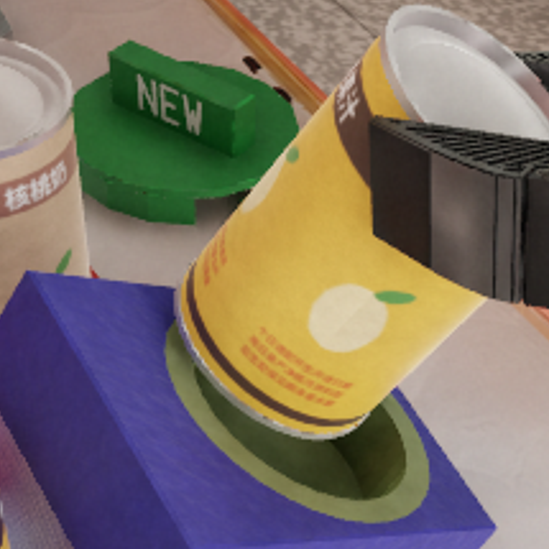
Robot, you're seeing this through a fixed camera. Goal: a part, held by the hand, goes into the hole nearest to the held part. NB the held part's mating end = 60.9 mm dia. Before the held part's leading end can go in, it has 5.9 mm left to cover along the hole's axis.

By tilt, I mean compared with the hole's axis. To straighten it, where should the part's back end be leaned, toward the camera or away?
It should be leaned away from the camera.
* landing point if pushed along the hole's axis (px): [266, 359]
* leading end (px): [277, 343]
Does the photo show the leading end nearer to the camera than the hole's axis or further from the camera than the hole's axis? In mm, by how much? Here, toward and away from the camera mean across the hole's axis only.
further, 9.5 mm
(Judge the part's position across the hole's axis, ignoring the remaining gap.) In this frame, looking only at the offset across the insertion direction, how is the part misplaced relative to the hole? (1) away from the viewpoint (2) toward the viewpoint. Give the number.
1
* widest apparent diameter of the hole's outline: 247 px
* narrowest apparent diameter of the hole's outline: 125 px
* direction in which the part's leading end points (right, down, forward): [-0.64, 0.52, 0.56]
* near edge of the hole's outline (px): [266, 464]
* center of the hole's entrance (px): [303, 408]
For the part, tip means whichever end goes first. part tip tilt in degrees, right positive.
-5.9
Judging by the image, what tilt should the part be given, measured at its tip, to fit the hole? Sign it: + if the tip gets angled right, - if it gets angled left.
5.9°
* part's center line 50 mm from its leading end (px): [386, 226]
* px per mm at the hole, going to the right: 3.8
